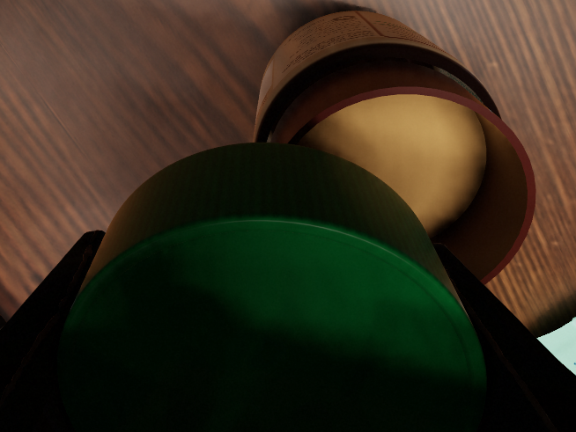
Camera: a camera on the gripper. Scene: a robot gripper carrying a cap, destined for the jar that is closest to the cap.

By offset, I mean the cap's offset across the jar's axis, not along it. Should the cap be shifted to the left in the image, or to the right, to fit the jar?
It should be shifted to the right.

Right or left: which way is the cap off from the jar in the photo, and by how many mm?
Left, 30.6 mm

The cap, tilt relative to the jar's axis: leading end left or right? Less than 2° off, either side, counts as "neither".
neither

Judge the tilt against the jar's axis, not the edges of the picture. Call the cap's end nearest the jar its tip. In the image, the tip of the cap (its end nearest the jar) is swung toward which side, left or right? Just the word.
left

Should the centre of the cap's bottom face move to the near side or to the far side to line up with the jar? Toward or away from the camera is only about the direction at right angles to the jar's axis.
near side

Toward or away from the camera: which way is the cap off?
Away from the camera

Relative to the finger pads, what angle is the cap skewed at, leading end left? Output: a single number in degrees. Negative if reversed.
0

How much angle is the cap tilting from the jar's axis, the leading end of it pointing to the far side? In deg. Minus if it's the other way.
-1
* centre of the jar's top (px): [395, 210]
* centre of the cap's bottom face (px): [263, 295]
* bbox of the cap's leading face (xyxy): [97, 142, 438, 416]
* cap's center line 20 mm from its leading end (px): [264, 382]
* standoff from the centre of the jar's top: 19.9 mm
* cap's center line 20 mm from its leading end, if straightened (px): [260, 382]
